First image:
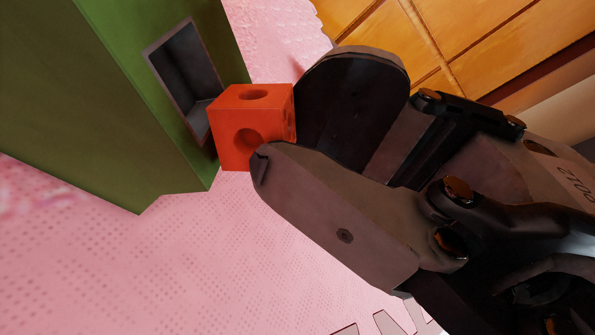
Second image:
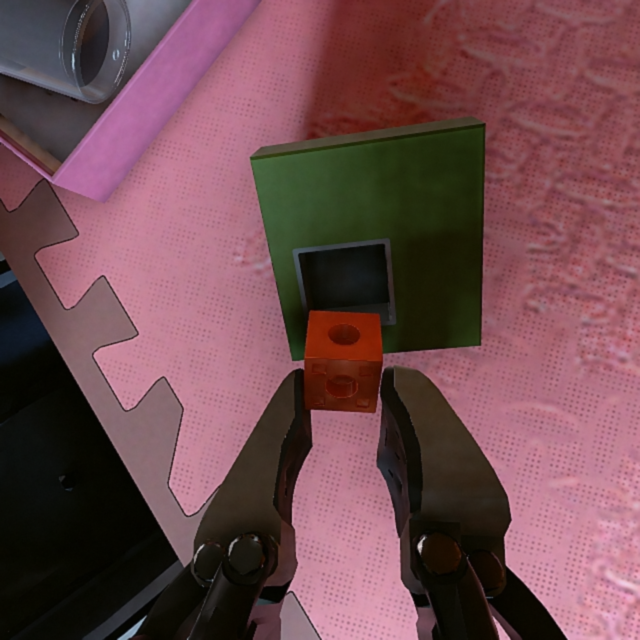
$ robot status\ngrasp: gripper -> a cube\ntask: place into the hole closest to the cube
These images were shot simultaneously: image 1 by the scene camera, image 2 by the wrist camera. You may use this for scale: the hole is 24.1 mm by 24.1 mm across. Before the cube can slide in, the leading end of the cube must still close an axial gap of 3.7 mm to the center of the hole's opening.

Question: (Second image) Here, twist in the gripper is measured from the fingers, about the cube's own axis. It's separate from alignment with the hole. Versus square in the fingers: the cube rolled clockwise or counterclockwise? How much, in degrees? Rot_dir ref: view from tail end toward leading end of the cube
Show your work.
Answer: Across its leading end, its midline runs from [309, 336] to [376, 339]
Square in the fingers, that would run from [309, 339] to [376, 336]
So it's rolled about 7° clockwise
Final answer: clockwise, 7 degrees

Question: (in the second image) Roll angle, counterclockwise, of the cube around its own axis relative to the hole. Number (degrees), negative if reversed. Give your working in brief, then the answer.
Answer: Across its leading end, its midline runs from [309, 336] to [376, 339]
Matched to the hole, that would run from [309, 340] to [376, 335]
So it's rolled about 10° clockwise
Final answer: -10

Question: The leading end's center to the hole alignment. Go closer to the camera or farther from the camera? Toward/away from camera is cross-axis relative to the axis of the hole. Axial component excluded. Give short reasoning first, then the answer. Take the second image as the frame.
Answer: The second image: leading end at [342, 338], hole at [346, 288]
The first image: leading end at [226, 126], hole at [195, 81]
Let g be the gap along the axis, d the offset away from the second image's camera, and s the offset to the right in the second image
s ≈ -0.1 mm
In the second image it looks 14.7 mm out along the axis: 0.42 g + 0.91 d = 14.7
In the first image it looks 4.6 mm out along the axis: 0.85 g + 0.11 d + 0.51 s = 4.6
Solving: g = 3.6 mm, d = 14.5 mm
Final answer: closer

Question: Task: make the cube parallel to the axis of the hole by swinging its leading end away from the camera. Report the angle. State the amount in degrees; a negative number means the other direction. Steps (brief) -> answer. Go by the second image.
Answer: Leading end at [342, 338]
10 mm back along its center line: [342, 361]
If it were straight, that would be at [341, 356]
The difference has a component of 4.8 px farther from the camera
At about 3.01 px/mm, that's 4.8 / 3.01 = 1.6 mm
Its tail end leans asin(1.6 / 10) = 9° that way, so its leading end points closer to the camera
Final answer: 9

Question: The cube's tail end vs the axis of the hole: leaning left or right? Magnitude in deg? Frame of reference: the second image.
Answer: right, 1 degree

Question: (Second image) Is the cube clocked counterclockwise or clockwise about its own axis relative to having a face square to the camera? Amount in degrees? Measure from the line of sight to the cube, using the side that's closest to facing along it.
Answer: clockwise, 2 degrees

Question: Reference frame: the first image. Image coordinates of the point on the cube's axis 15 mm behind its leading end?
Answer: [274, 126]

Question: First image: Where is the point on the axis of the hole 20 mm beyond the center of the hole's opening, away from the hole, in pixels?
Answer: [262, 67]

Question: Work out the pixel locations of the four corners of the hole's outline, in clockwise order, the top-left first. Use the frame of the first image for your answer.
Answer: [147, 56], [191, 20], [226, 96], [200, 141]

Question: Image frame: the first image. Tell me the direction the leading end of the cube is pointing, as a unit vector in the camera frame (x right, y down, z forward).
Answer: [-0.99, -0.03, 0.14]

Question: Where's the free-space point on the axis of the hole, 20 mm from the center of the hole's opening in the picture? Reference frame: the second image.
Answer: [344, 322]

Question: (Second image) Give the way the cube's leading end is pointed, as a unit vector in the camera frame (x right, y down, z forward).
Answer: [0.05, -0.62, 0.78]

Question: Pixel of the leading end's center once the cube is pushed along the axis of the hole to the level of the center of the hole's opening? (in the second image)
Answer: [343, 331]

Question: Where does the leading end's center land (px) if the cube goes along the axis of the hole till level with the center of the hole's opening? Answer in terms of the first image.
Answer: [215, 127]

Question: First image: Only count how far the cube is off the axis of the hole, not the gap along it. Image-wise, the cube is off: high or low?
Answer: Low
